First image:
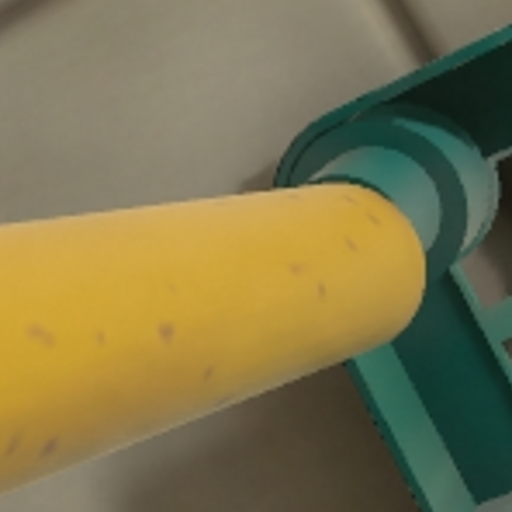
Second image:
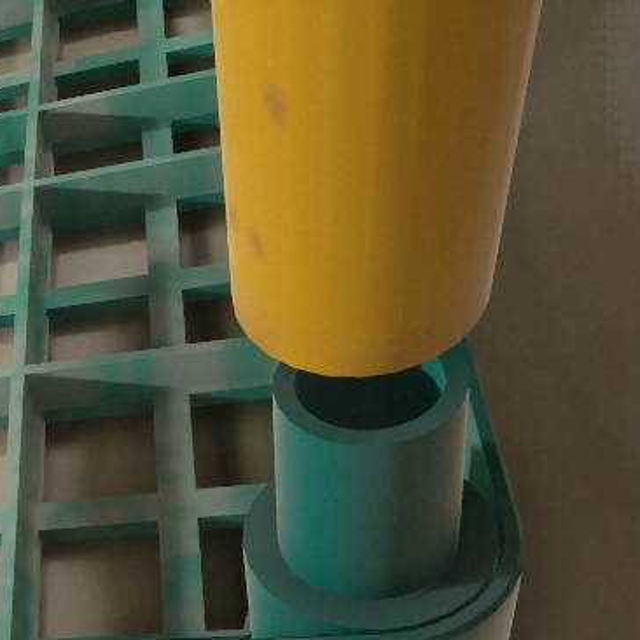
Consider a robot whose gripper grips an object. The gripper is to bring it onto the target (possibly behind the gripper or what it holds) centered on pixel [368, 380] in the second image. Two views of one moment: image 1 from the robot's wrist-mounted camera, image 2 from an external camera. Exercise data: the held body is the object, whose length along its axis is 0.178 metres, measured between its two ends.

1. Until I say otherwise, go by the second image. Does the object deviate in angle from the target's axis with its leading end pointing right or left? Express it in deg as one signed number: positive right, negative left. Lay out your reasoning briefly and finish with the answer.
Leading end at (356,284)
20 mm back along its center line: (365,97)
If it were straight, that would be at (357,75)
The difference has a component of 8.3 px right
At about 15.58 px/mm, that's 8.3 / 15.58 = 0.5 mm
Its back end leans asin(0.5 / 20) = 1° that way, so its leading end points left
Final answer: -1
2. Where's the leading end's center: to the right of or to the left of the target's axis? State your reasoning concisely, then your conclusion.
Leading end at (356,284), target at (368,380)
Gap along the axis ≈ 9.4 mm
Pushed straight on, it lands at (356,364)
Its miss has a component of 12.5 px left
Scale that way ≈ 12.55 px/mm
Offset = 12.5 / 12.55 = 1.0 mm
Final answer: left
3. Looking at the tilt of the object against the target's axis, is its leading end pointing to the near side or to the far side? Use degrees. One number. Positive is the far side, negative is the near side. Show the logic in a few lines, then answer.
If it were straight, the object would be seen about 49° from end-on
It's seen about 41° from end-on
Its back end leans 49 - 41 = 8° to the near side, so its leading end points to the far side
Final answer: 8
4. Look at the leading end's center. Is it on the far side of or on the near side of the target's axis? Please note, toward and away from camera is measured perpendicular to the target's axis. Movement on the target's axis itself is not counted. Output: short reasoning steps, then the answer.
The second image: leading end at (356,284), target at (368,380)
The first image: leading end at (340,267), target at (342,238)
Let g be the gap along the axis, d the offset away from the second image's camera, and s the offset to the right in the second image
s ≈ -1.0 mm
In the second image it looks 8.1 mm out along the axis: 0.7 g + 0.71 d = 8.1
In the first image it looks 2.3 mm across the axis (down is positive): 0.92 d - 0.4 s = 2.3
Solving: g = 9.5 mm, d = 2.1 mm
Final answer: far side
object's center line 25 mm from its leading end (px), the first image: (277,283)
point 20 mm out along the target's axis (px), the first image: (306,269)
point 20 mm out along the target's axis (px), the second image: (371,196)
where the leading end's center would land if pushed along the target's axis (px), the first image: (356,252)
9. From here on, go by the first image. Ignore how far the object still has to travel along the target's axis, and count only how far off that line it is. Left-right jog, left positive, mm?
1.7 mm
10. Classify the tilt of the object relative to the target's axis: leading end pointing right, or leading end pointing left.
right
